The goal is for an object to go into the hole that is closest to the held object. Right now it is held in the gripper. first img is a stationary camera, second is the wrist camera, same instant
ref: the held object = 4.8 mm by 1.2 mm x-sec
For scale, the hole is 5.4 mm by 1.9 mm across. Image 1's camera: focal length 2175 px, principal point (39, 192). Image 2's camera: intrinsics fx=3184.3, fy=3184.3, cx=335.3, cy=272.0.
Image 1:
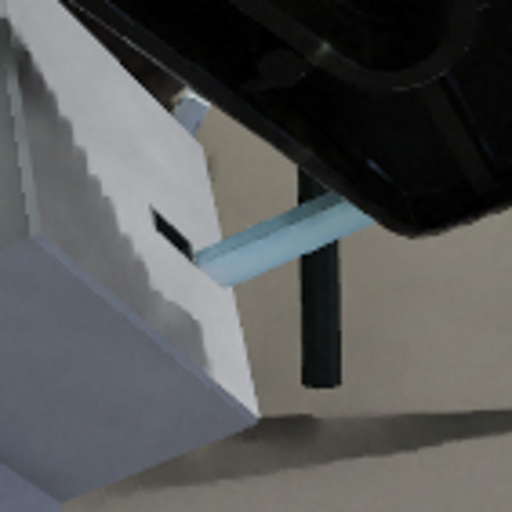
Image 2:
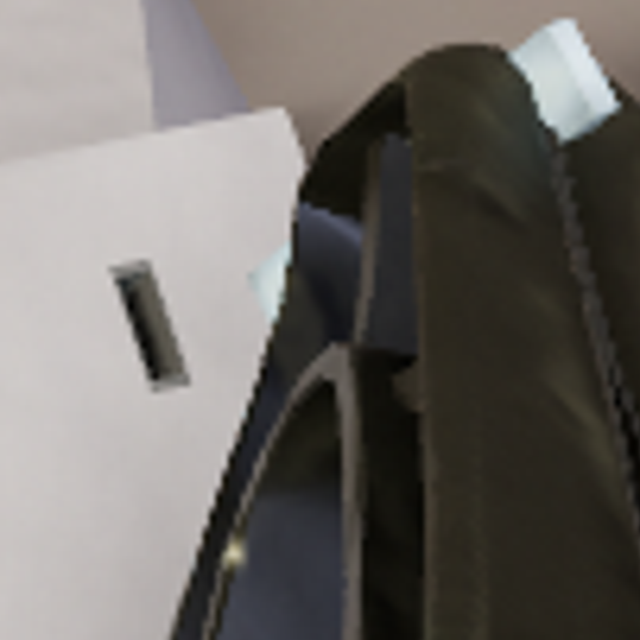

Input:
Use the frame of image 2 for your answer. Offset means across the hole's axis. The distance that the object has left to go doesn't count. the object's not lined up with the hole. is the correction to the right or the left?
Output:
to the left

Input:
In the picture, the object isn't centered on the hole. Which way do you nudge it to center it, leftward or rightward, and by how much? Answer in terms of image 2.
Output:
Leftward, 5.5 mm
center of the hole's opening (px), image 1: (173, 236)
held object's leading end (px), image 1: (207, 272)
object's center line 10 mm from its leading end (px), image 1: (334, 215)
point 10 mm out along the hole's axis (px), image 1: (295, 181)
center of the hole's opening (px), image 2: (150, 325)
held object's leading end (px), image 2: (276, 316)
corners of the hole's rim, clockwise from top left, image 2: (115, 277), (149, 270), (185, 373), (151, 381)
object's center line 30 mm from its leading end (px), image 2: (565, 76)
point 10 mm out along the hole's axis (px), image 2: (228, 254)
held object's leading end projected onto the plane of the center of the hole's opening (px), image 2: (255, 334)
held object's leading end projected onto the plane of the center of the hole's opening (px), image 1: (174, 286)
